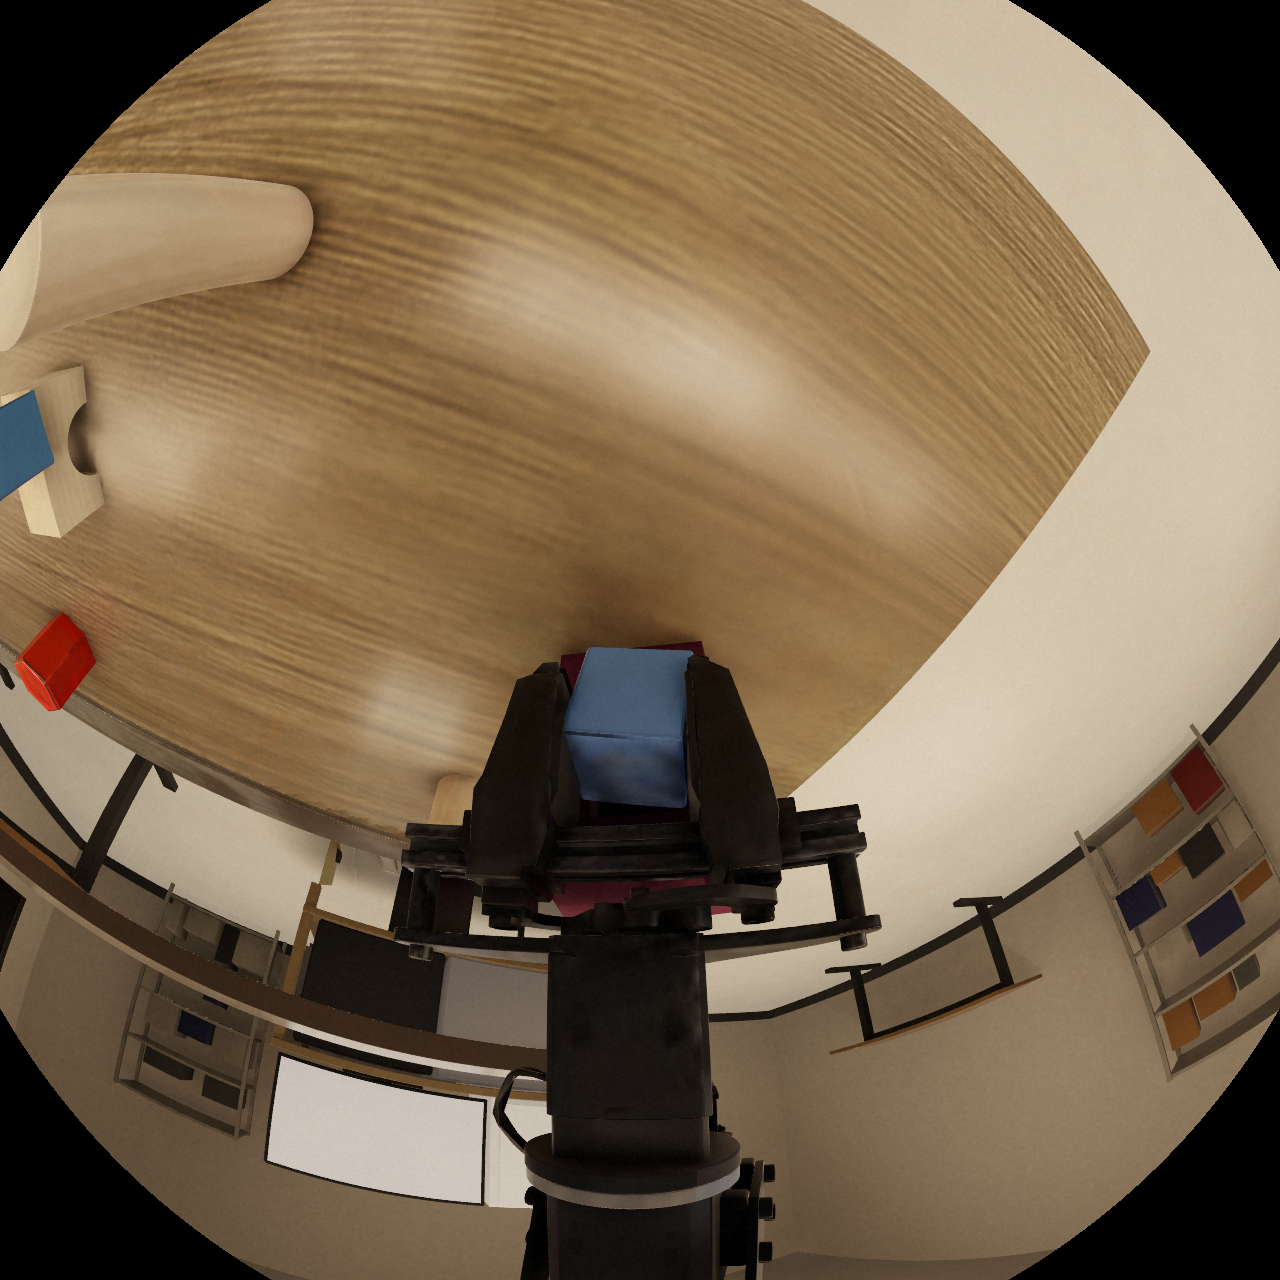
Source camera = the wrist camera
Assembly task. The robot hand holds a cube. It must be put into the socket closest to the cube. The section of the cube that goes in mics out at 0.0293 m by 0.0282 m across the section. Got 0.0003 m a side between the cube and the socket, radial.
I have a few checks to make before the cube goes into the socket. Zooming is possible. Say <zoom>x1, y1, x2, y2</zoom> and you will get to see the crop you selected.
<zoom>560, 600, 810, 850</zoom>
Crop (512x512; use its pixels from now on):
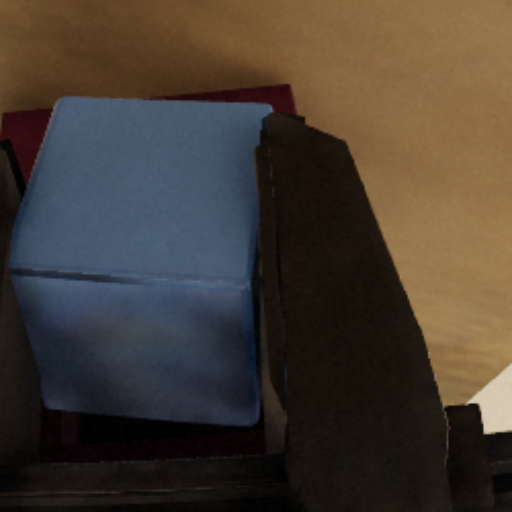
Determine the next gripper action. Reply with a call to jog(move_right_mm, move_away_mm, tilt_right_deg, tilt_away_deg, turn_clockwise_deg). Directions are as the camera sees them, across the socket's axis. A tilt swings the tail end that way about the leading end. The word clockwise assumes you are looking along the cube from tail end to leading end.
jog(-0.5, -0.1, 1, 1, -12)
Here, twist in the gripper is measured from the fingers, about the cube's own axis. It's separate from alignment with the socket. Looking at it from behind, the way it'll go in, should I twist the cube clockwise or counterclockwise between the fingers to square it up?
counterclockwise
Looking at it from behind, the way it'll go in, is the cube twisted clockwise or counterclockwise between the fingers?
clockwise
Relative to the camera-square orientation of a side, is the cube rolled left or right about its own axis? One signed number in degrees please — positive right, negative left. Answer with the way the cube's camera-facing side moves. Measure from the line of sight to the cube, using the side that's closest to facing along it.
-16.8
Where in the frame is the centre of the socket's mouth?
[165, 348]
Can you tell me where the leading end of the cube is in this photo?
[166, 332]
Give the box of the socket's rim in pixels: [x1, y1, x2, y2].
[60, 257, 281, 447]
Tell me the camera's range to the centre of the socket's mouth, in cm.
14.6 cm
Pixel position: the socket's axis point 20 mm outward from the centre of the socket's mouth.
[150, 253]
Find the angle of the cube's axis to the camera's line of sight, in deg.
36.9°
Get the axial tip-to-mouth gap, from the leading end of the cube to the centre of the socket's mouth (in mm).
3.5 mm
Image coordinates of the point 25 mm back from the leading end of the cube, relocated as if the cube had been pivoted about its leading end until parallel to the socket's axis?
[146, 205]
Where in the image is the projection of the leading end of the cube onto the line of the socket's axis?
[163, 333]
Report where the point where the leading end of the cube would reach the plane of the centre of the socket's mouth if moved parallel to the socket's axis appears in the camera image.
[168, 347]
